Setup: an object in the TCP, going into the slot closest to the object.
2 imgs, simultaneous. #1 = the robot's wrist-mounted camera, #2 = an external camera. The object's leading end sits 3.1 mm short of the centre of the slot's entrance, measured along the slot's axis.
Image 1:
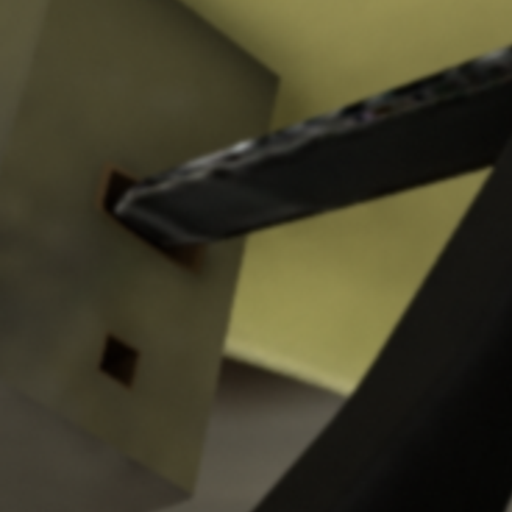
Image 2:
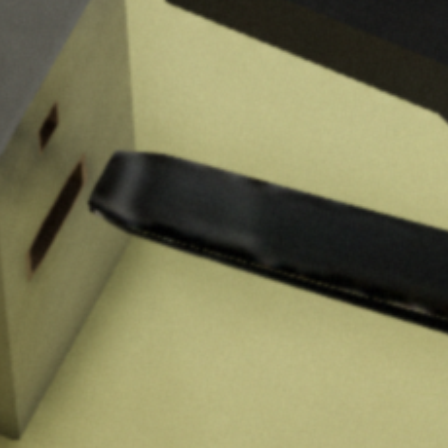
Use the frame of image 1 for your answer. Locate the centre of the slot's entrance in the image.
(153, 219)
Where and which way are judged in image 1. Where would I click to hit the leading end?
(144, 221)
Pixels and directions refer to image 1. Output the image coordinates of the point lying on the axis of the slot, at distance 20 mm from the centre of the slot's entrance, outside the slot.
(330, 142)
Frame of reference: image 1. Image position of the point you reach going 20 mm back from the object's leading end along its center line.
(319, 167)
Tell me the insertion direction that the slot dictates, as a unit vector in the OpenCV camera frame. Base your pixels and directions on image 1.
[-0.81, 0.34, 0.47]
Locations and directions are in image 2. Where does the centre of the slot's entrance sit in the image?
(56, 217)
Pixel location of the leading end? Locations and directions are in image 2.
(102, 181)
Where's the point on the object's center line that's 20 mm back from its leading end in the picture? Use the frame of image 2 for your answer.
(312, 242)
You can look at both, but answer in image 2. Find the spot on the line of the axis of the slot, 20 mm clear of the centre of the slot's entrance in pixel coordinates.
(266, 294)
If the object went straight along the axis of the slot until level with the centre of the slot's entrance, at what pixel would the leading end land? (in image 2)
(70, 168)
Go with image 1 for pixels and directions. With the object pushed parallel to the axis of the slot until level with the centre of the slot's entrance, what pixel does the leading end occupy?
(117, 233)
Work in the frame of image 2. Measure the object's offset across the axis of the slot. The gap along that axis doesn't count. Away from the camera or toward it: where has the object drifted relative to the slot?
Toward it
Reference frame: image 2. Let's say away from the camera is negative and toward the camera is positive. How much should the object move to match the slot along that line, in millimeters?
-1.2 mm
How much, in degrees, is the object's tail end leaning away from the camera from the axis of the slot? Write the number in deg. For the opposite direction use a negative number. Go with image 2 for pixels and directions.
-6
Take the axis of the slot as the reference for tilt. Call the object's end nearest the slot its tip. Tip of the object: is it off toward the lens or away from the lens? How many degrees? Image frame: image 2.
Away from the lens, 6°
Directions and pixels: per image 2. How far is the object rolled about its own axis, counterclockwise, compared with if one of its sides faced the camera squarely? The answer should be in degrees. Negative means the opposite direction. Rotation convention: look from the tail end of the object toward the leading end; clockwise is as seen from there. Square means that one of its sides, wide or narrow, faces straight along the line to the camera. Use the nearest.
-31
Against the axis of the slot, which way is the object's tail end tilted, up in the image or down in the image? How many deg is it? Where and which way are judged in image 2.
4 degrees up
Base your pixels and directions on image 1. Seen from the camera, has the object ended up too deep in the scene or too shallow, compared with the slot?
Too shallow
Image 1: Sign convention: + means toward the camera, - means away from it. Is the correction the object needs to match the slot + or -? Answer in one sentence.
The correction is -.
